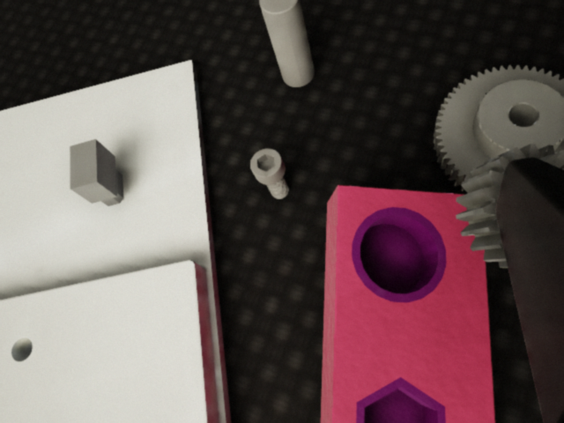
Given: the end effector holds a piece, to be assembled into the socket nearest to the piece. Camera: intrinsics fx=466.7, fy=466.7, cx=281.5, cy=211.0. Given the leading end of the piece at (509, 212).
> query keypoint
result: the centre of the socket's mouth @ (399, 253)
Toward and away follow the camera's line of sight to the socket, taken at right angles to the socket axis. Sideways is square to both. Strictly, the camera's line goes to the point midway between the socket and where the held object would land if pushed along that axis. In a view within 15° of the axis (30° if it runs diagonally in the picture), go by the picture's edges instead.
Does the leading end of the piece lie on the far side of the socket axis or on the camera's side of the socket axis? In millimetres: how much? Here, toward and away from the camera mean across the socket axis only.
far side, 3 mm

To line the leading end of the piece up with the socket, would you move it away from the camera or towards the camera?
towards

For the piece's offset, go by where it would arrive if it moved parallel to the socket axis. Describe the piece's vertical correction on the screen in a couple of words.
Move it up

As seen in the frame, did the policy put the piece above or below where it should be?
Below

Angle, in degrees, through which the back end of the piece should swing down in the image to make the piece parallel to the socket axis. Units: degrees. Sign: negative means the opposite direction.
-7

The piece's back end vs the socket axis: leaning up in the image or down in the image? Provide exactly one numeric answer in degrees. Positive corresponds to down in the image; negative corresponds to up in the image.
7

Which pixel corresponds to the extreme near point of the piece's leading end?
(462, 236)

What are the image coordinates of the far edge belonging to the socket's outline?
(432, 236)

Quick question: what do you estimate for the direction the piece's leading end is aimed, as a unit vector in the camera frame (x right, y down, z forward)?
[-0.09, 0.14, 0.99]

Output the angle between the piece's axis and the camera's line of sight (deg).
32°

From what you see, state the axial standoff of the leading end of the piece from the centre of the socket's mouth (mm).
57 mm

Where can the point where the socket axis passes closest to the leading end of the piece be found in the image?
(488, 205)

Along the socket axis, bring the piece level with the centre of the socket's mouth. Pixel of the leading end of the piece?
(412, 258)

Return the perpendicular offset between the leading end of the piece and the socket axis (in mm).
4 mm
